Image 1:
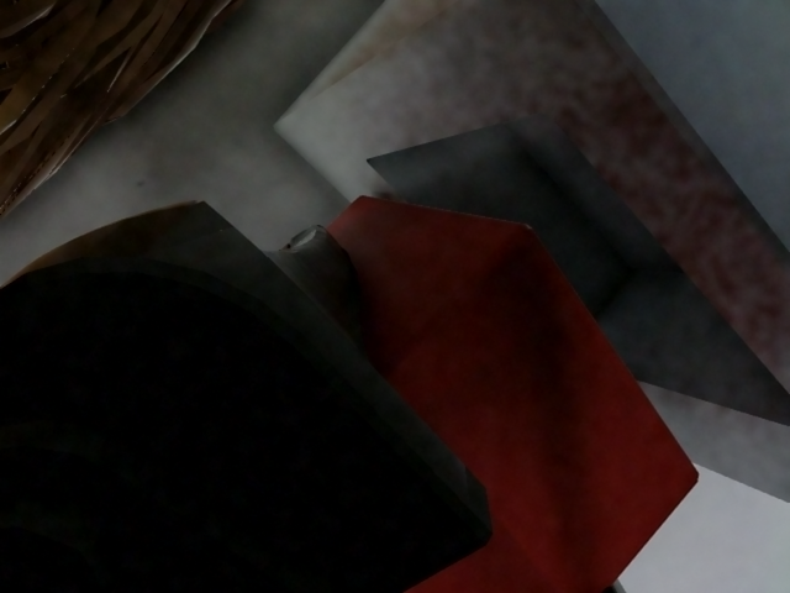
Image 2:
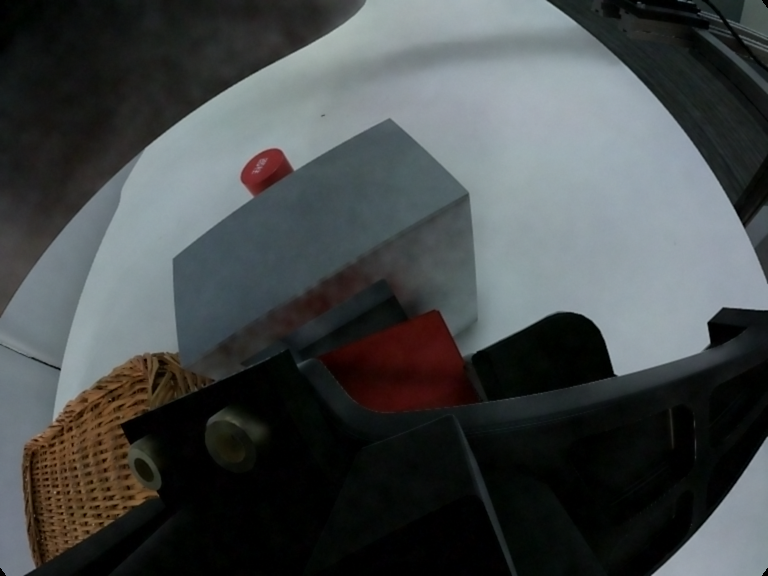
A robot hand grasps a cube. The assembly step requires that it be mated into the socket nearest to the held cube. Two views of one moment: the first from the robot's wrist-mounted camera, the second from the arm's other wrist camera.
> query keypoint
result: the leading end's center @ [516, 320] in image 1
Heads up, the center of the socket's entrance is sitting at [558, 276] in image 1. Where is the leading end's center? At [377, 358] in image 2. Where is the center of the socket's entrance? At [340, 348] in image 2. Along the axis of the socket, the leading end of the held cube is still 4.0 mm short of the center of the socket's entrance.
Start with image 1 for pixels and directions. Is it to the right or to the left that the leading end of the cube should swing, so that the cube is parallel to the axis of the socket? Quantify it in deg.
5 deg left
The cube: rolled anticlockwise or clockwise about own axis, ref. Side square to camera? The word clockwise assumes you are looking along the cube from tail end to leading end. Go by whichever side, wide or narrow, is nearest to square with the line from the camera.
clockwise
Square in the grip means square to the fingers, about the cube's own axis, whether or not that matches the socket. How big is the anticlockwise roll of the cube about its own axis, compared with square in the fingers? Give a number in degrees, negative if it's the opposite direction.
-7
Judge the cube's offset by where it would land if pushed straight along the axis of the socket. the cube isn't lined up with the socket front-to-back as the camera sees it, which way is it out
back, away from the camera
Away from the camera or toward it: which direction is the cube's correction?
Toward the camera.
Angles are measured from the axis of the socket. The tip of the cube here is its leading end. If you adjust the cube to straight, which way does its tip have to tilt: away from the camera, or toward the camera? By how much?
Toward the camera, 2 degrees
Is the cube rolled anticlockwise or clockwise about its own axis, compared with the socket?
clockwise
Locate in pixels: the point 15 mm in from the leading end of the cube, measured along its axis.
[451, 389]
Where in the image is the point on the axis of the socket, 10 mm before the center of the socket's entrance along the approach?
[514, 334]
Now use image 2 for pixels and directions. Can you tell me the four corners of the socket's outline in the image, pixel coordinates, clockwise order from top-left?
[238, 364], [384, 277], [417, 334], [314, 392]
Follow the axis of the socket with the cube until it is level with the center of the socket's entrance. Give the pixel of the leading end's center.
[373, 349]
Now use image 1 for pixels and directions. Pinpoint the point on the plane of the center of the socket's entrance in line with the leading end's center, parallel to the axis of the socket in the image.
[531, 301]
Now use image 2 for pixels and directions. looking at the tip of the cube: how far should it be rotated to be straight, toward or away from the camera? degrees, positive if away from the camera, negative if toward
+2°
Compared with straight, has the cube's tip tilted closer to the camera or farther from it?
Closer to the camera.
